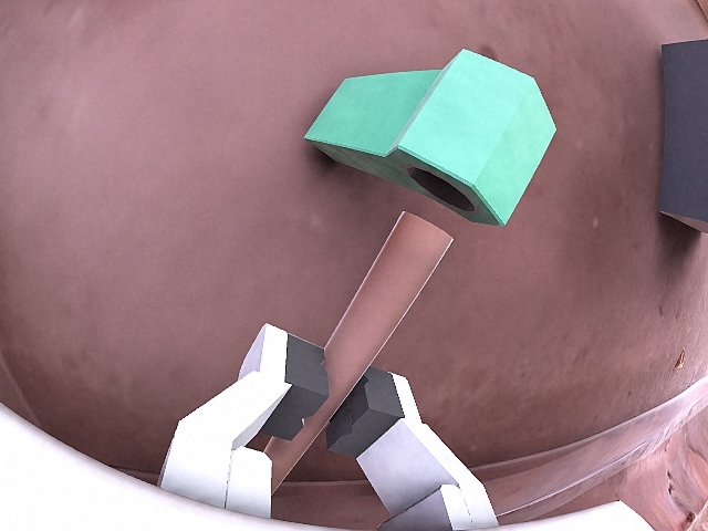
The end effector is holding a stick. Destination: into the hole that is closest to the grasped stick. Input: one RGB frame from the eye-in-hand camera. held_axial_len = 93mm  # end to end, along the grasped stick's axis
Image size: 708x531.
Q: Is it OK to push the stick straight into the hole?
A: No. Tilt the stick's rear end 3.6° left, pivoting on its leading end. Move the stick 2 mm left and 3 mm away from the camera. Then slide it straight in.

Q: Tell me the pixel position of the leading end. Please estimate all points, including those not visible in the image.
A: [428, 225]

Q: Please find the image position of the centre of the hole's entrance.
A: [440, 189]

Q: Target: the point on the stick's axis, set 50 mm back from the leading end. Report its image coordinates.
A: [316, 415]

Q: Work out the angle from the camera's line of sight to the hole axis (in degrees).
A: 77.1°

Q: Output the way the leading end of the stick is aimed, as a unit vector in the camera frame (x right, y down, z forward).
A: [0.48, -0.87, -0.11]

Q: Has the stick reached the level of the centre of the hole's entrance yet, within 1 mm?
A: no

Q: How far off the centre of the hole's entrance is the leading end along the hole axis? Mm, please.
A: 8 mm

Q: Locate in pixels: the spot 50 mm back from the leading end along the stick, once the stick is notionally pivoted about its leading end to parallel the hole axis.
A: [304, 409]

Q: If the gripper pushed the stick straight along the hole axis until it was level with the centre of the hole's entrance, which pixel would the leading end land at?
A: [449, 191]

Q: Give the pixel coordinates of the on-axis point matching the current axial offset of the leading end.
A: [419, 222]
